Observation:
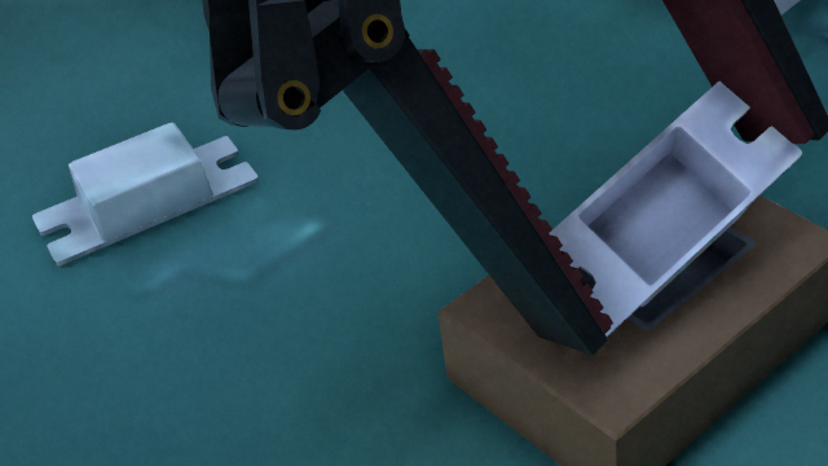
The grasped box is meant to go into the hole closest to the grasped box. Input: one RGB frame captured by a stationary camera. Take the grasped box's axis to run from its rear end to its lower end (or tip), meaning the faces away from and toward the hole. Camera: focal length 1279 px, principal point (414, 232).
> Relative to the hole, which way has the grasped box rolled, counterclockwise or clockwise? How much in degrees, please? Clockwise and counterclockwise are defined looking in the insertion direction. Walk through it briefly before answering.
Across its lower end, its midline runs from (619, 192) to (692, 262)
Matched to the hole, that would run from (618, 193) to (693, 261)
So it's rolled about 1° clockwise
=> clockwise, 1 degree
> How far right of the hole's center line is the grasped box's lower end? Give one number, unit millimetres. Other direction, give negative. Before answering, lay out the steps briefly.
Lower end at (655, 227), hole at (656, 257)
Gap along the axis ≈ 9.1 mm
Pushed straight in, it lands at (654, 256)
Its miss has a component of 2.0 px left
Scale that way ≈ 4.4 px/mm
Offset = 2.0 / 4.4 = 0.5 mm
=> -0.5
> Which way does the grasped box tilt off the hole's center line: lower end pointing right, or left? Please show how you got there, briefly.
Lower end at (655, 227)
10 mm back along its center line: (661, 211)
If it were straight, that would be at (655, 193)
The difference has a component of 6.1 px right
At about 4.62 px/mm, that's 6.1 / 4.62 = 1.3 mm
Its rear end leans asin(1.3 / 10) = 7° that way, so its lower end points left
=> left
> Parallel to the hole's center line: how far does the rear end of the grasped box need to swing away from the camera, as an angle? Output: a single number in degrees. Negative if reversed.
28
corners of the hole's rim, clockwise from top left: (564, 271), (664, 197), (748, 243), (648, 324)
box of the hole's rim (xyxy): [564, 197, 748, 324]
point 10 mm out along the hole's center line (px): (657, 225)
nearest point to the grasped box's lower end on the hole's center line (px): (657, 228)
